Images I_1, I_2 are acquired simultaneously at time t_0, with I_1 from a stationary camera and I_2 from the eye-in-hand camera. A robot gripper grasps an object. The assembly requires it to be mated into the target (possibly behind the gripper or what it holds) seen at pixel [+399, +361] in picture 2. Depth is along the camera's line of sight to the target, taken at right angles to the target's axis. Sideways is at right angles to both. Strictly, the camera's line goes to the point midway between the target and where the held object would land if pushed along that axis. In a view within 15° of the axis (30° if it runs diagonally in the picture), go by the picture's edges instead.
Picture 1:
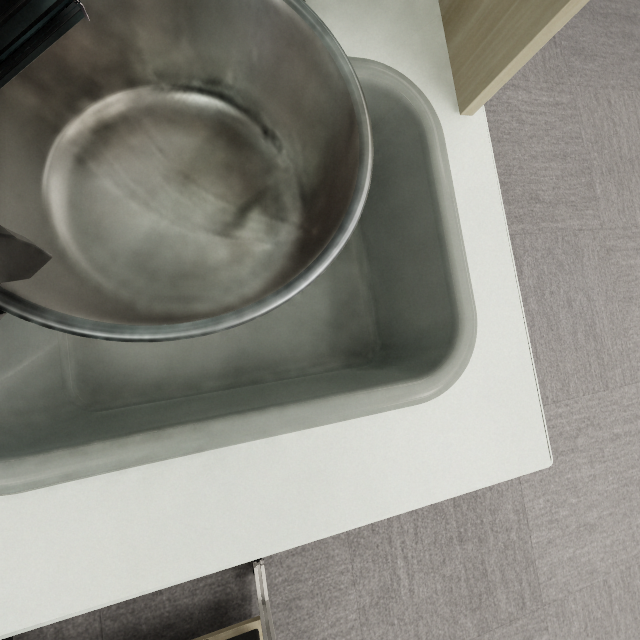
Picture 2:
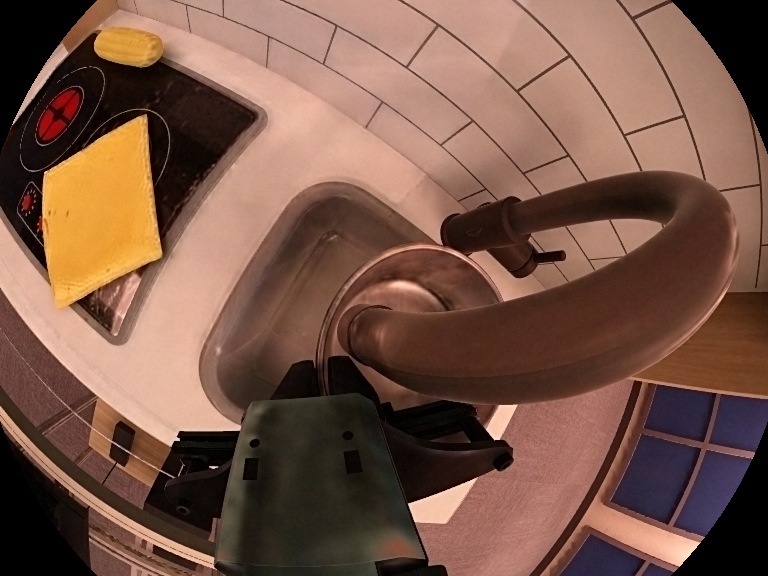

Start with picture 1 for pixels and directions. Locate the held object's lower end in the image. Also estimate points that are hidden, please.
[185, 206]
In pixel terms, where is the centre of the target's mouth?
[227, 228]
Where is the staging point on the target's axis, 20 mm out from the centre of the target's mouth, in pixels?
[227, 208]
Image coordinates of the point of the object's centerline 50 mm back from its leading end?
[155, 110]
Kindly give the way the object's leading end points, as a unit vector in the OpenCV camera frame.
[-0.22, 0.17, 0.96]
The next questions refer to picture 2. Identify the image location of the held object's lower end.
[393, 349]
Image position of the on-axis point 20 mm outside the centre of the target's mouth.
[413, 368]
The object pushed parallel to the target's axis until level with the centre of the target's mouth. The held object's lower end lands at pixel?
[386, 346]
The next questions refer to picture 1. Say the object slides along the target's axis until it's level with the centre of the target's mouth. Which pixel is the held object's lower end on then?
[188, 218]
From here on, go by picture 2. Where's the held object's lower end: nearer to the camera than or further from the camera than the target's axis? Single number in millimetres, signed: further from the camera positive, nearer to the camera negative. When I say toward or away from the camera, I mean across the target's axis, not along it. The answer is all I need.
-15.1
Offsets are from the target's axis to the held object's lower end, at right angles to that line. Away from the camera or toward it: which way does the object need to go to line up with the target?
away
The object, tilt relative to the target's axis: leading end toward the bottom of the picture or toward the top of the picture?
Down
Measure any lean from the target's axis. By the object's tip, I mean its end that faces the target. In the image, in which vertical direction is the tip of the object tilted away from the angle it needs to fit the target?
Down
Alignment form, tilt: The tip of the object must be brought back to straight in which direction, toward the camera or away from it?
The tip must be brought back 2° toward the camera.
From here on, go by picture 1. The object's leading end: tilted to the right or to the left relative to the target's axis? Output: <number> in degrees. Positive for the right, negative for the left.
2
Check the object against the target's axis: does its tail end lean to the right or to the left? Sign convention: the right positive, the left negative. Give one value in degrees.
-2
